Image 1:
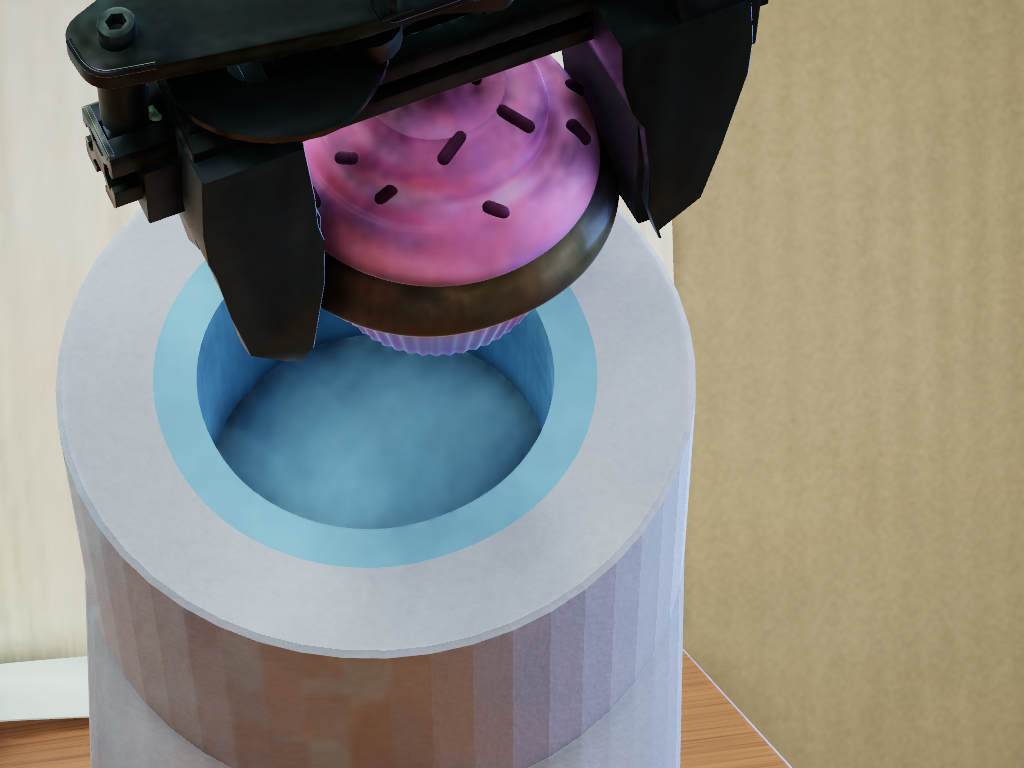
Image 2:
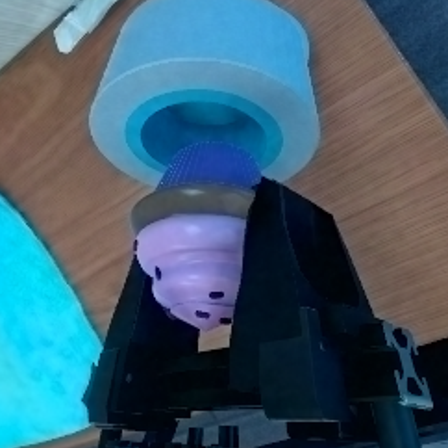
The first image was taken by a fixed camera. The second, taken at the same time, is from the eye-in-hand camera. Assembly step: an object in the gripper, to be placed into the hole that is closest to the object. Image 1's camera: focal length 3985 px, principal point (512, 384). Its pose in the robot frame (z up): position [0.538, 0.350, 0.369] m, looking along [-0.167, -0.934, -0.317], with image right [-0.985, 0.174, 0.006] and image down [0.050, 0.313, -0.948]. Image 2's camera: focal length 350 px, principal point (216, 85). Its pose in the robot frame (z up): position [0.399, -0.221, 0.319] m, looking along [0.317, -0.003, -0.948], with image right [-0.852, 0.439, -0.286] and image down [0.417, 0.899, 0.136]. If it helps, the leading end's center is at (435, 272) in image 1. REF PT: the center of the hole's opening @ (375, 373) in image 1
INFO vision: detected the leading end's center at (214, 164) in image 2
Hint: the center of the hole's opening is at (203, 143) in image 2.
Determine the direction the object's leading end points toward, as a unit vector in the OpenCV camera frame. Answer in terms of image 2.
[0.04, -0.70, 0.71]
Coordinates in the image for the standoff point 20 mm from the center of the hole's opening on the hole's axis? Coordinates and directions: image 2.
(200, 187)
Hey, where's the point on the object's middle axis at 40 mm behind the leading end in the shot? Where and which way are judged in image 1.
(433, 106)
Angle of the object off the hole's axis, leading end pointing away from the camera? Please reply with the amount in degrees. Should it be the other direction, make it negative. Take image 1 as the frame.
-1
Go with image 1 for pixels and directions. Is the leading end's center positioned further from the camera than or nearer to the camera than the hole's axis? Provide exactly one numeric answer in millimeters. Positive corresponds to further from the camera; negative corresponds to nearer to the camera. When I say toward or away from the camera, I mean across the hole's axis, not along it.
7
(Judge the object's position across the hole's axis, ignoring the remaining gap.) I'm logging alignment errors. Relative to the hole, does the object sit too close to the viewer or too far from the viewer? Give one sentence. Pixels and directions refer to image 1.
It sits too far from the viewer.
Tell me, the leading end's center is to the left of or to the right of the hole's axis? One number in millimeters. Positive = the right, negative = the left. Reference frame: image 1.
9
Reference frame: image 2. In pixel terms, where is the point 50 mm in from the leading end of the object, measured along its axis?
(206, 328)
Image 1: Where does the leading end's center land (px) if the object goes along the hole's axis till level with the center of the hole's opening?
(437, 332)
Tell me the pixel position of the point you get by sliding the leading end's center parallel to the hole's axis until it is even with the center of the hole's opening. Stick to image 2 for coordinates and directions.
(216, 129)
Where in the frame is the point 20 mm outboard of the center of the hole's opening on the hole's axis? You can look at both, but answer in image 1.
(371, 299)
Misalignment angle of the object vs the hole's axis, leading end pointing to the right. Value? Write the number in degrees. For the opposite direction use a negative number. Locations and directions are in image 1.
-1
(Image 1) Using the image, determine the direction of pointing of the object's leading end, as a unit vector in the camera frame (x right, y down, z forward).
[-0.01, 0.54, 0.84]
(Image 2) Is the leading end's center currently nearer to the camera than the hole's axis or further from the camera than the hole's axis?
nearer
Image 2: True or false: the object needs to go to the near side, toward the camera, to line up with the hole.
False
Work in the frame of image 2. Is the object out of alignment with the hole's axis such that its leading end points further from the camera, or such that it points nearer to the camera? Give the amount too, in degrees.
further, 1°
